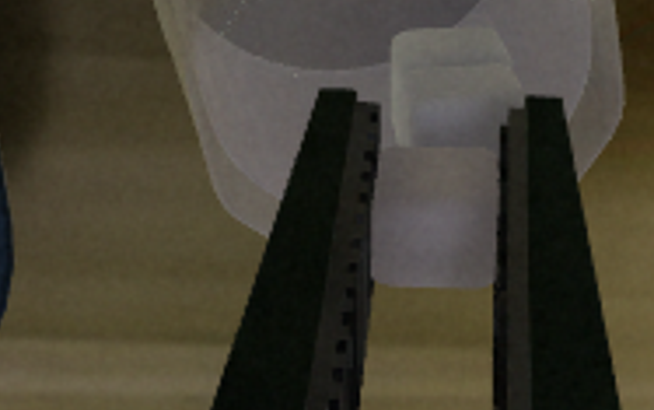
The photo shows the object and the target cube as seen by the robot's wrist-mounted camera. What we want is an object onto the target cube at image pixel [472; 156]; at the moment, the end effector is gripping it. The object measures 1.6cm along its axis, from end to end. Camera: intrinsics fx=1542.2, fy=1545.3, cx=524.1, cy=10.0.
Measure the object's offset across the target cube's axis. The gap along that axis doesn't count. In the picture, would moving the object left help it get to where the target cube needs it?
No
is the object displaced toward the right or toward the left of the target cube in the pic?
toward the left
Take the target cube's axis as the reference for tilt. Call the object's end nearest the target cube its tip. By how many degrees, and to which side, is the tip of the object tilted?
12° to the right
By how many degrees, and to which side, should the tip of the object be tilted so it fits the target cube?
12° to the left
